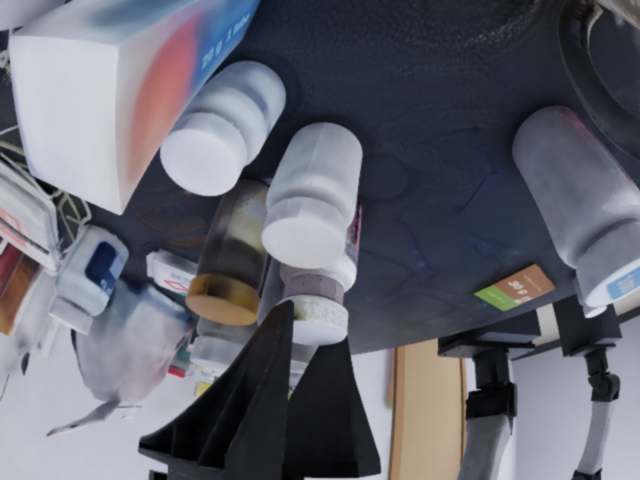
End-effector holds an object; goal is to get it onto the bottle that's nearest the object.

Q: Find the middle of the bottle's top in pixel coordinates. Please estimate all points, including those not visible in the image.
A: (312, 306)
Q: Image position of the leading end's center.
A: (312, 309)
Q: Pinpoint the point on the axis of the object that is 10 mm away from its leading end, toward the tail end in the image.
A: (310, 328)
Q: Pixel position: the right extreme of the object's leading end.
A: (348, 313)
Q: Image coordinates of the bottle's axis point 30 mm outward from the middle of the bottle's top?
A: (305, 363)
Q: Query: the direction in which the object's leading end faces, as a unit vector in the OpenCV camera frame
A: [0.10, -0.79, 0.60]
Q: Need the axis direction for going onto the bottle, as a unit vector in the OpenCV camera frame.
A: [0.11, -0.80, 0.59]
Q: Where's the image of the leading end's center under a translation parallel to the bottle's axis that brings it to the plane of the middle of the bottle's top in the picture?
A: (313, 305)
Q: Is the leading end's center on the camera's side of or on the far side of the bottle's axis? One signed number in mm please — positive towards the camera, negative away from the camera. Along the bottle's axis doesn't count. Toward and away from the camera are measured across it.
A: +2
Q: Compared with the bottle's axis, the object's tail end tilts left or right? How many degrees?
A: right, 1 degree
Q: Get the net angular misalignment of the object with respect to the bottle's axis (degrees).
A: 1 degree
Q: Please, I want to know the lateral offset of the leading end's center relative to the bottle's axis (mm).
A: 2 mm
